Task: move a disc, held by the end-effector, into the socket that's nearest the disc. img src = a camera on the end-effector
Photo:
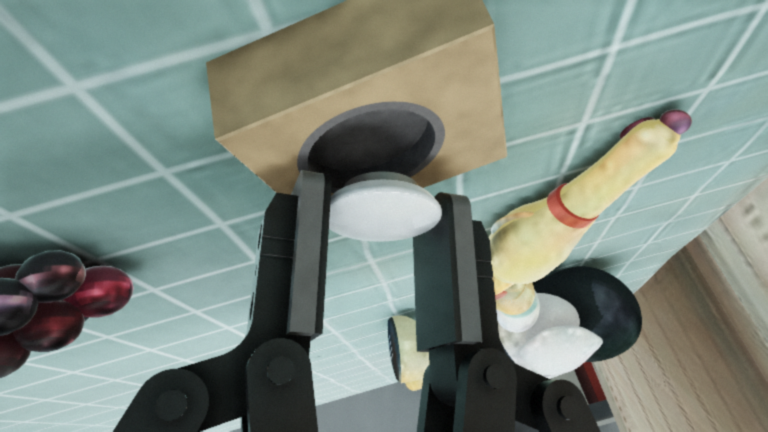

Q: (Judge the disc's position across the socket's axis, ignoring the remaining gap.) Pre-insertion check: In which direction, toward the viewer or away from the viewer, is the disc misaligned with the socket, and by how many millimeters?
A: Away from the viewer, 5.8 mm
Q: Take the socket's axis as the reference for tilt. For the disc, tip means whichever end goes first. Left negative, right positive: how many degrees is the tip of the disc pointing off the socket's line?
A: 13.2°
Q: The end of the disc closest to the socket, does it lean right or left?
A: It leans right.
